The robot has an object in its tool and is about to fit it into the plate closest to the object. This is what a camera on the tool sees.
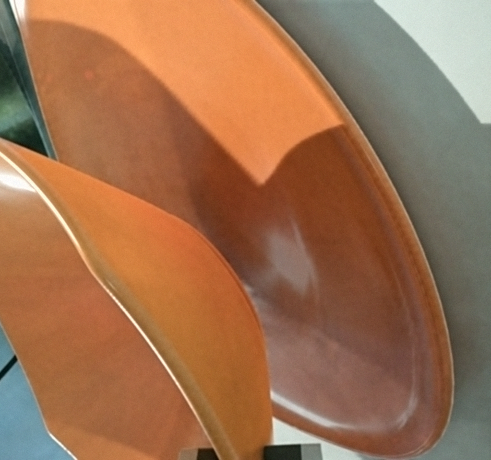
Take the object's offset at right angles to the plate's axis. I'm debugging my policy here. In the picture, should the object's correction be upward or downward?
Upward
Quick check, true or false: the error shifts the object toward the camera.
True
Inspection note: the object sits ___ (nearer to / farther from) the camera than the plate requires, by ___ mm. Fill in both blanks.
Nearer to, 4.2 mm
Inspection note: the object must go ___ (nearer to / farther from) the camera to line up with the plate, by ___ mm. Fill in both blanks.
Farther from, 4.2 mm
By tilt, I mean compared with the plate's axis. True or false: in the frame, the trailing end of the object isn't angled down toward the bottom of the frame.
True
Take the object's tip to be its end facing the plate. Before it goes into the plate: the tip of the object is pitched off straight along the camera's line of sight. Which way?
Away from the lens
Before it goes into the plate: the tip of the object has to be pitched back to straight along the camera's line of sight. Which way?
Toward the lens
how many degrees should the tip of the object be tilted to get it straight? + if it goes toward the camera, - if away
+4°
